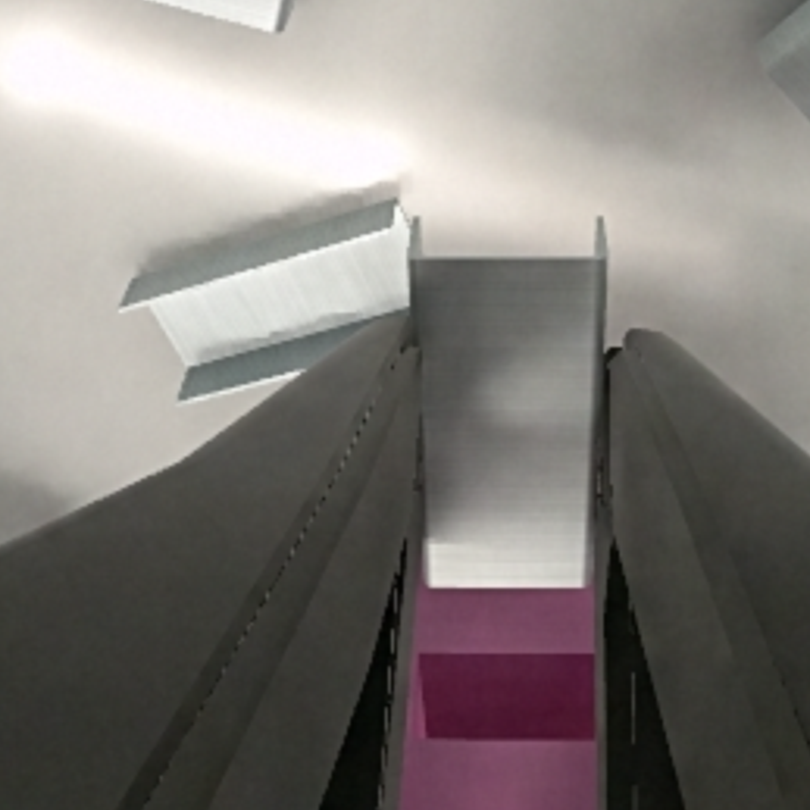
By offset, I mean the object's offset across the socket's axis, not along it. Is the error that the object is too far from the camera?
Yes
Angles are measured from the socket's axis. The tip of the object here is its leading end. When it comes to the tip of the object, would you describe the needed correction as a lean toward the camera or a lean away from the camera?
Away
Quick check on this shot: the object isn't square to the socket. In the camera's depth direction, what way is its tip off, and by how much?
Toward the camera, 5°
